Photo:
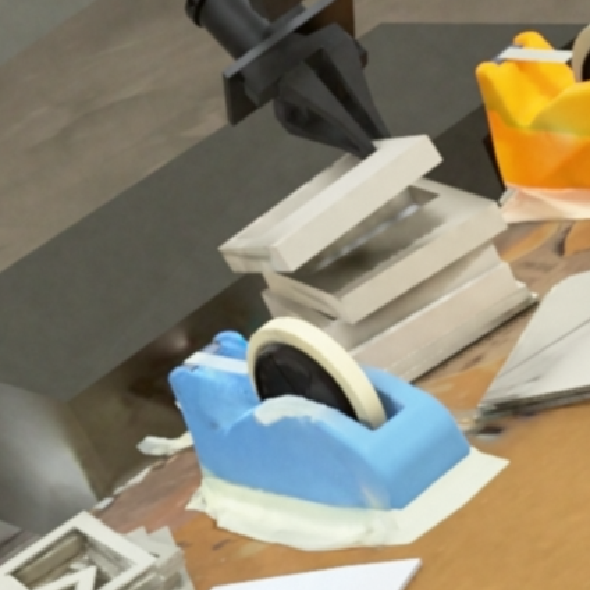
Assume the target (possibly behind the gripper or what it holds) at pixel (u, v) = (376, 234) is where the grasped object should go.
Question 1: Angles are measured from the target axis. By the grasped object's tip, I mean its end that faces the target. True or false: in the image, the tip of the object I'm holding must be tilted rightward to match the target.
False
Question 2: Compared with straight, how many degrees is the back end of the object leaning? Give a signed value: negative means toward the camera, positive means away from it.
+10°
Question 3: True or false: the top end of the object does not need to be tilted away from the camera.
True
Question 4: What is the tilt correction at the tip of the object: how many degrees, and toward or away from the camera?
10° away from the camera
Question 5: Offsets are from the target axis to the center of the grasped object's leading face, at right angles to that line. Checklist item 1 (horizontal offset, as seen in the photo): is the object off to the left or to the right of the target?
Left
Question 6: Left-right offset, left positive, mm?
17.7 mm
